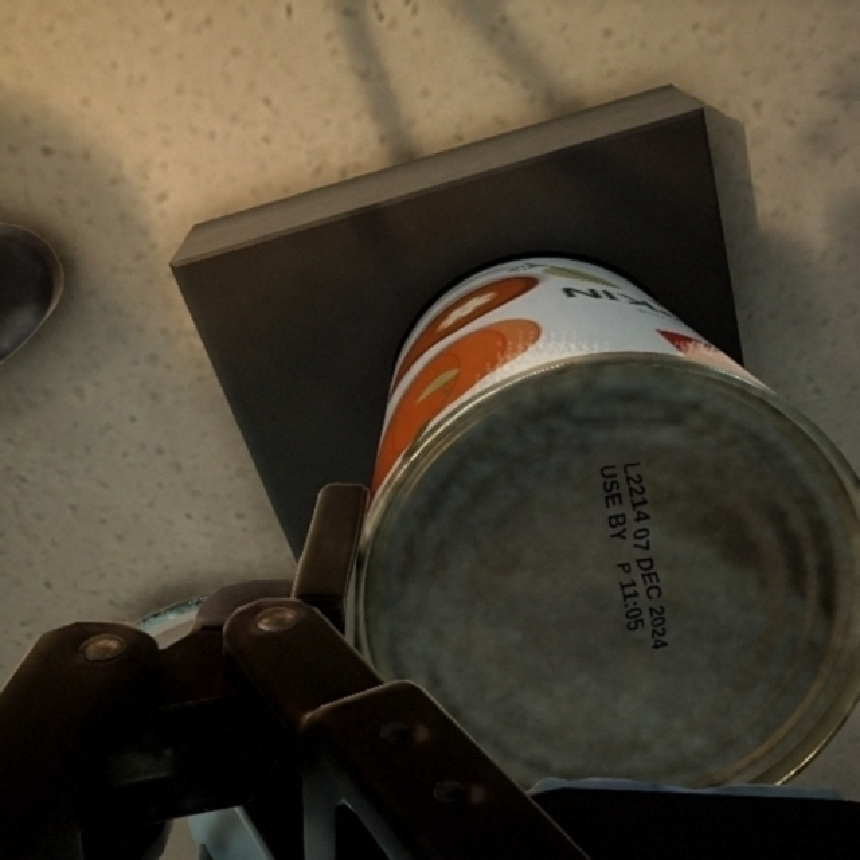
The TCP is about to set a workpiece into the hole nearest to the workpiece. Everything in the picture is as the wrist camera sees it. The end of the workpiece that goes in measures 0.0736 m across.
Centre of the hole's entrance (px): (538, 395)
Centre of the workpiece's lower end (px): (540, 408)
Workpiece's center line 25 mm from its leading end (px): (551, 438)
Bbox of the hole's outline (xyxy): [389, 251, 687, 520]
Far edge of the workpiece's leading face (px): (575, 544)
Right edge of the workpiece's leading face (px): (690, 370)
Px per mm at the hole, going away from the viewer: 3.6
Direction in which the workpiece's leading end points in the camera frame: [0.01, -0.28, 0.96]
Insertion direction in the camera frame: [-0.02, -0.47, 0.88]
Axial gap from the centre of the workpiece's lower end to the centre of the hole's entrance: 7.6 mm
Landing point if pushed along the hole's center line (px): (537, 395)
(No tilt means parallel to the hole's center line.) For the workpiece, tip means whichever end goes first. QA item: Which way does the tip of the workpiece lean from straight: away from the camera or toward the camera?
The tip leans 12° away from the camera.
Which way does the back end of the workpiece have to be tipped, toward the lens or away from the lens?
Away from the lens
